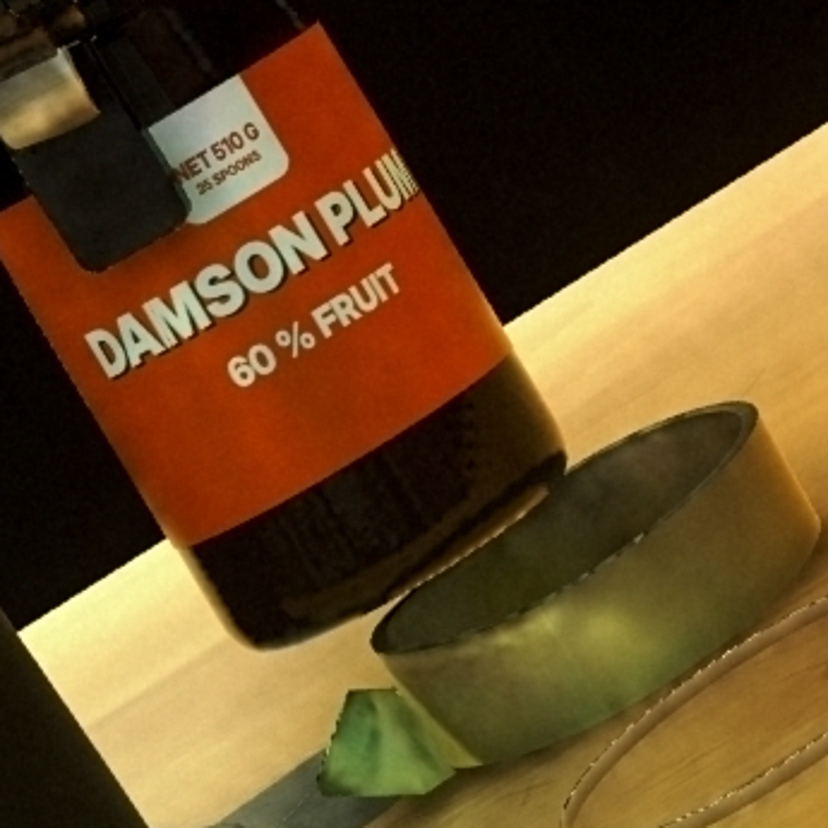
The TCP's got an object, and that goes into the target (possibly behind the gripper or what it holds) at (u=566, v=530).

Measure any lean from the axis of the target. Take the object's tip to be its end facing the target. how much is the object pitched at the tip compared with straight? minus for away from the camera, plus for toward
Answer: +5.4°
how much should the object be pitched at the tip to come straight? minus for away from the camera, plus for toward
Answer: -5.4°
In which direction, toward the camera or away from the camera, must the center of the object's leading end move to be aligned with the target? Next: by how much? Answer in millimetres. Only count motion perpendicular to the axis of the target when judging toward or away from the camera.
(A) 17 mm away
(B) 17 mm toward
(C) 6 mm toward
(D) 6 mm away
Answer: B
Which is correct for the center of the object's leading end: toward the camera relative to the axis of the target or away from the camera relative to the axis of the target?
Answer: Away
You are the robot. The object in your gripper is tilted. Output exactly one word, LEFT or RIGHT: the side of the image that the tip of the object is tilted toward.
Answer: LEFT
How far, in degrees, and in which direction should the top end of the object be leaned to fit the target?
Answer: 2.7° to the left
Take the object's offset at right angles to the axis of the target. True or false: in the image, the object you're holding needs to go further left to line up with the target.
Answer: False
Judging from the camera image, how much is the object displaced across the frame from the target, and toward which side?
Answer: 26 mm toward the left
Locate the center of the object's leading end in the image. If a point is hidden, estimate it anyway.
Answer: (415, 566)
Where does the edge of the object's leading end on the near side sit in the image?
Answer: (425, 584)
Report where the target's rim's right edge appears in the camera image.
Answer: (741, 414)
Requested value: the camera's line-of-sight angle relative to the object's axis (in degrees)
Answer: 83.3°
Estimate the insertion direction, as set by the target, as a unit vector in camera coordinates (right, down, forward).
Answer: [0.53, 0.82, 0.20]
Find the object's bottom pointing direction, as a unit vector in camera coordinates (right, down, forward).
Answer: [0.50, 0.86, 0.11]
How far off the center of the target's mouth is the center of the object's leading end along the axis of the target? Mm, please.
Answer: 6 mm
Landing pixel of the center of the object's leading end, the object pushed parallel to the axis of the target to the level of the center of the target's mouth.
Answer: (433, 593)
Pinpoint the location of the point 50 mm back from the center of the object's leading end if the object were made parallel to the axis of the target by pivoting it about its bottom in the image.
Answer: (265, 341)
